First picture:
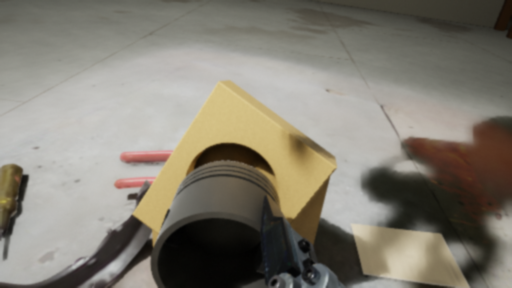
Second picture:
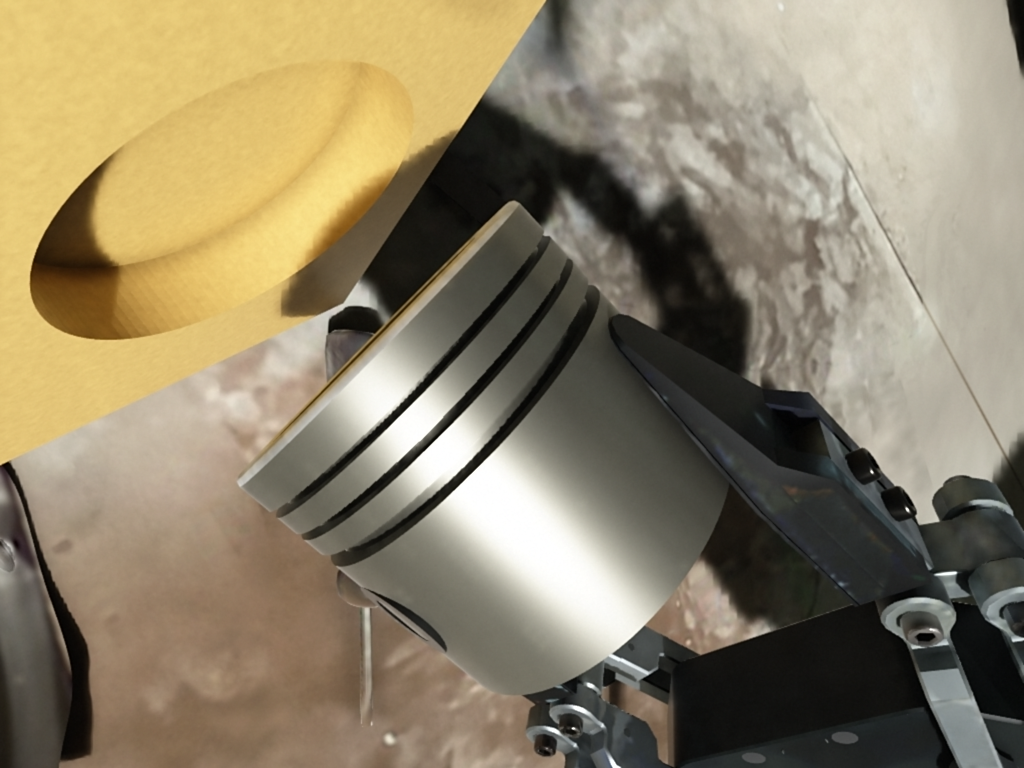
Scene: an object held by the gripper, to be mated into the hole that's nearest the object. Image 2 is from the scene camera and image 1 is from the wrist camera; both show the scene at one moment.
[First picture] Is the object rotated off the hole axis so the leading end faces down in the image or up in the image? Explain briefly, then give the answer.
Leading end at (227, 207)
50 mm back along its center line: (218, 269)
If it were straight, that would be at (199, 249)
The difference has a component of 20.1 px down in the image
At about 2.04 px/mm, that's 20.1 / 2.04 = 9.9 mm
Its tail end leans asin(9.9 / 50) = 11° that way, so its leading end points up in the image
Answer: Up
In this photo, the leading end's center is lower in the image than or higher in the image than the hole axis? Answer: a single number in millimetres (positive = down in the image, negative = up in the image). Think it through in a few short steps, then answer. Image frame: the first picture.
Leading end at (227, 207), hole at (230, 189)
Gap along the axis ≈ 25.9 mm
Pushed straight in, it lands at (237, 192)
Its miss has a component of 2.6 px down in the image
Scale that way ≈ 1.46 px/mm
Offset = 2.6 / 1.46 = 1.8 mm
Answer: 1.8
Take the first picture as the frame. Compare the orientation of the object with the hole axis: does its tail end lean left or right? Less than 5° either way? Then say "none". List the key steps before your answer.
Leading end at (227, 207)
50 mm back along its center line: (218, 269)
If it were straight, that would be at (199, 249)
The difference has a component of 17.6 px right
At about 2.16 px/mm, that's 17.6 / 2.16 = 8.1 mm
Its tail end leans asin(8.1 / 50) = 9° that way, so its leading end points left
Answer: Right
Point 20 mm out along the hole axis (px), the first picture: (222, 200)
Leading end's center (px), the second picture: (377, 334)
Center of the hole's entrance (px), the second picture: (251, 218)
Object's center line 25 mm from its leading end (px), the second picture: (486, 438)
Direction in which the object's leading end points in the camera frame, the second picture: [-0.69, -0.69, -0.22]
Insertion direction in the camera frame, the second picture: [-0.60, -0.80, -0.01]
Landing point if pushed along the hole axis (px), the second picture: (279, 206)
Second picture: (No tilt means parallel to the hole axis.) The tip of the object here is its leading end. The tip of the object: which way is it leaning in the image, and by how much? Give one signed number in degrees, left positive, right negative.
10°
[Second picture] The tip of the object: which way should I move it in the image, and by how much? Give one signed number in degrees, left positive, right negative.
-10°
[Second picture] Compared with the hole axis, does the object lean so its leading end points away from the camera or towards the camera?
Towards
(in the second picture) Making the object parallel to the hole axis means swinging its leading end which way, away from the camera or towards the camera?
Away
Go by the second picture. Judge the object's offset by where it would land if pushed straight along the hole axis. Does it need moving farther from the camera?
No.
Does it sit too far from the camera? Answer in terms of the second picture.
Yes.
